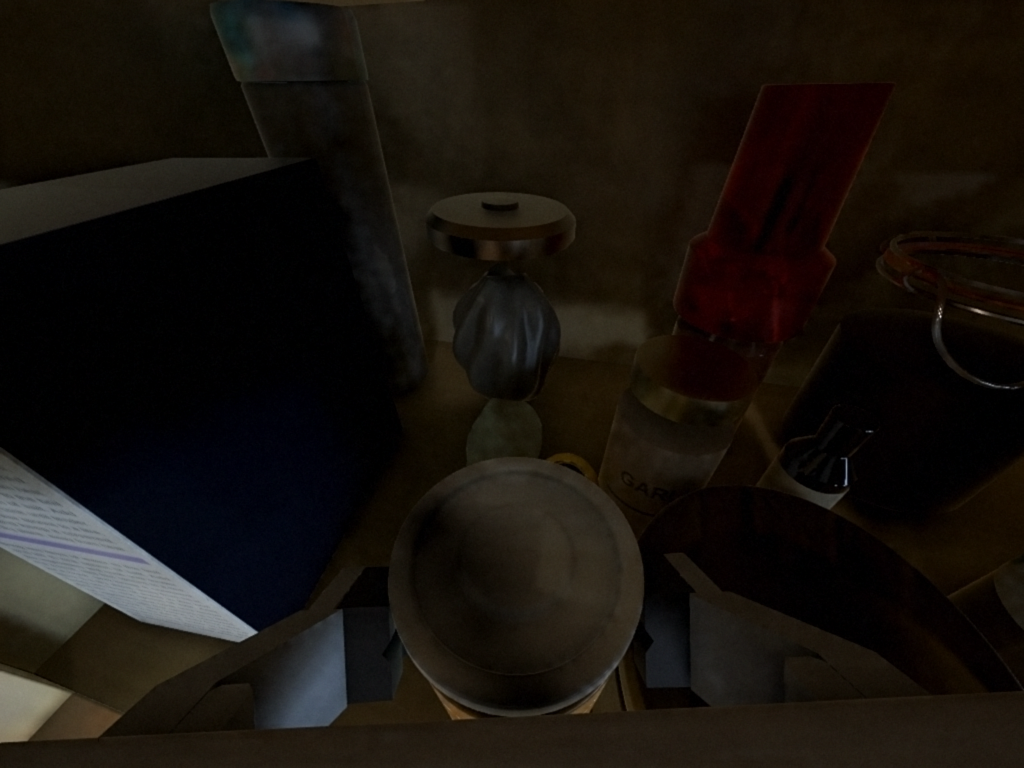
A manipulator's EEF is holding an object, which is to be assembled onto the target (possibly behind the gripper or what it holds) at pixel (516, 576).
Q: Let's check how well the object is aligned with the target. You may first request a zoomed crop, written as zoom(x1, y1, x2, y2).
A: zoom(290, 258, 800, 768)
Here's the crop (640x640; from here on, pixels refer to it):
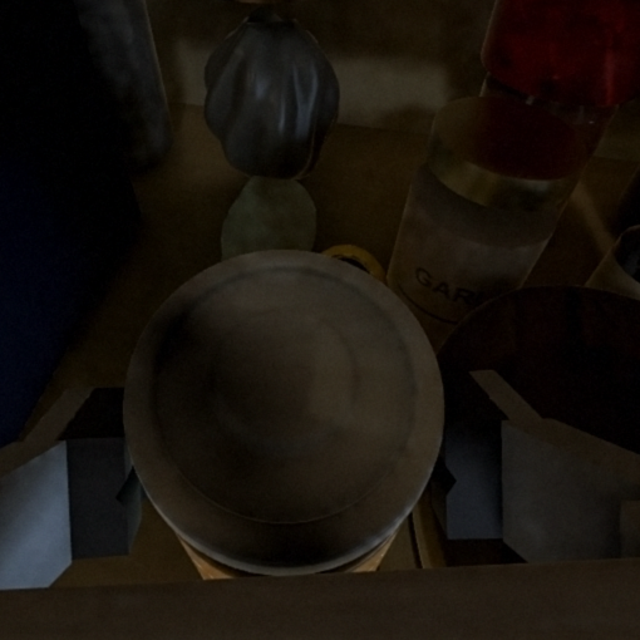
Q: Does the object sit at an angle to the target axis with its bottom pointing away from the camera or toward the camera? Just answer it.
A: Toward
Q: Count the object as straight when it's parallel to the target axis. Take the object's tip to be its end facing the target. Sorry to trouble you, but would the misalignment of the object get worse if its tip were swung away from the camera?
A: No
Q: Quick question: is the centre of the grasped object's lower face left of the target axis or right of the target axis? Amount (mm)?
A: Left, 0.2 mm
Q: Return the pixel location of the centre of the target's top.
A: [284, 399]
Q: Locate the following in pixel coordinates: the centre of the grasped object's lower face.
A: [283, 378]
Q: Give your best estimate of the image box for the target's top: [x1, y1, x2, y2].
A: [144, 282, 428, 587]
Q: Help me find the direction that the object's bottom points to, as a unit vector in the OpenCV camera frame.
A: [0.01, 0.81, 0.58]
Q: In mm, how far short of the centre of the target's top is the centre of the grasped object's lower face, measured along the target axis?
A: 7.4 mm
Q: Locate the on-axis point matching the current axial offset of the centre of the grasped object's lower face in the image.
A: [284, 379]
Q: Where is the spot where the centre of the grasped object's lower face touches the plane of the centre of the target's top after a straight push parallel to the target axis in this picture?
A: [283, 398]
